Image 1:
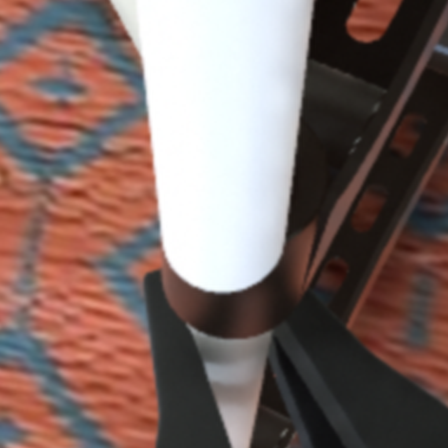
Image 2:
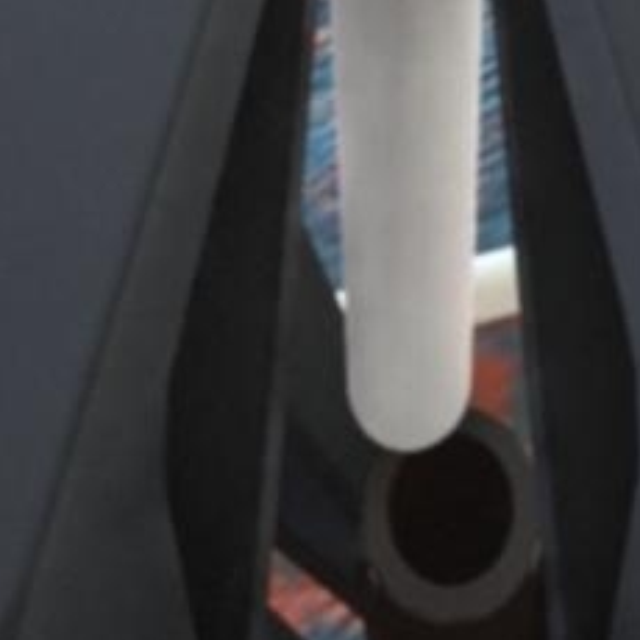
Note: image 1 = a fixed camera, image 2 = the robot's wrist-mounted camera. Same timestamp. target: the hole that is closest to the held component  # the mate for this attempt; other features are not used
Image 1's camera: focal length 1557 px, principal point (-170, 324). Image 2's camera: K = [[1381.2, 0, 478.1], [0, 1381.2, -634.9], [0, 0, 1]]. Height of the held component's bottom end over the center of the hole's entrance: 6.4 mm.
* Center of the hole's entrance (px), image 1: (243, 173)
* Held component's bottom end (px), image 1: (222, 235)
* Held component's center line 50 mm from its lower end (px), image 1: (223, 39)
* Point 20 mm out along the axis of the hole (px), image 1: (250, 102)
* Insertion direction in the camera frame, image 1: [0.21, 0.29, 0.93]
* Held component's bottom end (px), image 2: (409, 379)
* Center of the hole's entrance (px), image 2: (450, 506)
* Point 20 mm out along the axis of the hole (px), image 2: (451, 414)
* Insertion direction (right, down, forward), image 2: [-0.01, 0.87, 0.50]
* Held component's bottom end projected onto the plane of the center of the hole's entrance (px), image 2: (410, 408)
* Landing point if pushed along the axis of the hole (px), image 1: (221, 253)

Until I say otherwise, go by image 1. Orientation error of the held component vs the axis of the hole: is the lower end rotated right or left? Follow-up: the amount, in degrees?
Right, 1 degree

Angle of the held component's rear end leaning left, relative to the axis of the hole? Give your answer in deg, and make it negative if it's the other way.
1

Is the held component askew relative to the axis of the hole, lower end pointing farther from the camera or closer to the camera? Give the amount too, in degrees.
Farther, 1 degree

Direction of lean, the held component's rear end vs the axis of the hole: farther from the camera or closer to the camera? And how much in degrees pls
Closer, 1 degree

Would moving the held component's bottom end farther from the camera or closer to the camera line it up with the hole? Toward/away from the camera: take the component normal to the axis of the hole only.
Farther

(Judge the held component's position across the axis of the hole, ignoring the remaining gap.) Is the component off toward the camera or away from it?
toward

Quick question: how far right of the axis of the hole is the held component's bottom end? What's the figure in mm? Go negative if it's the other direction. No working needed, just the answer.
-2

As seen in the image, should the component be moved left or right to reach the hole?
Right
